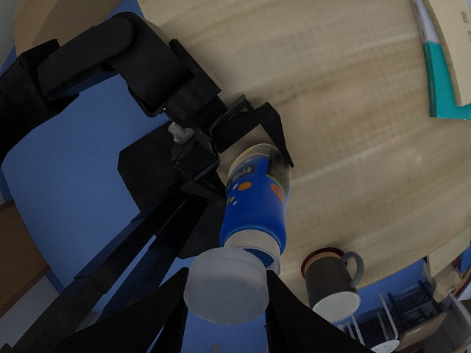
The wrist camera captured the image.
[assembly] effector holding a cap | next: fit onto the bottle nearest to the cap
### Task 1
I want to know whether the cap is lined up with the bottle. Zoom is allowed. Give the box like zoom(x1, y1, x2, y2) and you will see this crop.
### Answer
zoom(150, 200, 300, 350)
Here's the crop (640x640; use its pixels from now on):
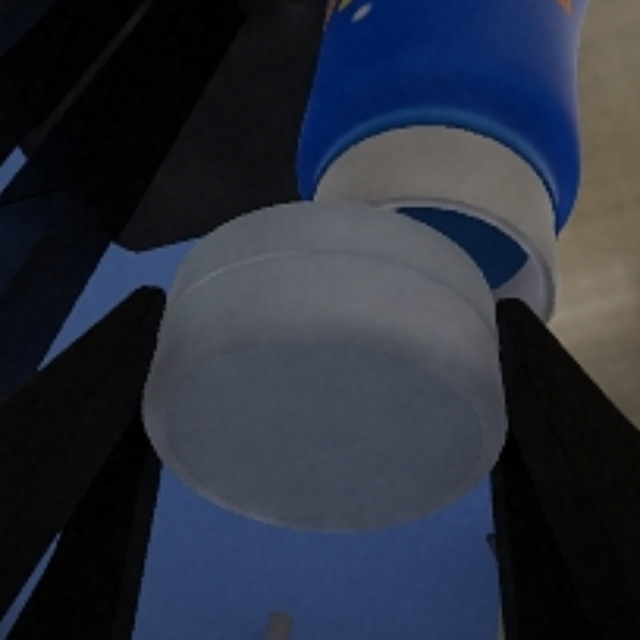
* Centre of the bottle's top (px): [423, 297]
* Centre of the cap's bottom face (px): [331, 323]
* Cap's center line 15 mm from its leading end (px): [325, 412]
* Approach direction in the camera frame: [0.13, -0.31, 0.94]
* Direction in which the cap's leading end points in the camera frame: [0.02, -0.31, 0.95]
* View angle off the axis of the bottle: 43 deg
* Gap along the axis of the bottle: 5.3 mm
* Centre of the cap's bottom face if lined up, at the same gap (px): [420, 325]
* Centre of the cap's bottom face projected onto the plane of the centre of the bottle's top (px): [337, 296]

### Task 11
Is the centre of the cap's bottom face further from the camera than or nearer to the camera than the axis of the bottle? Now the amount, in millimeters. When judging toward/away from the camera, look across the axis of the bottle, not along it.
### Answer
2.2 mm further

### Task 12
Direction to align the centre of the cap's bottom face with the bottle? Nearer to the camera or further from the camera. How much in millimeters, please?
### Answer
2.2 mm nearer

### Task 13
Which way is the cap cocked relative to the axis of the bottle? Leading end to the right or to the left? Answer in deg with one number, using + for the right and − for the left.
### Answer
-6

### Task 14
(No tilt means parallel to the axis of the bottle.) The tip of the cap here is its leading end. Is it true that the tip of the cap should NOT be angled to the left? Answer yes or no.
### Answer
yes
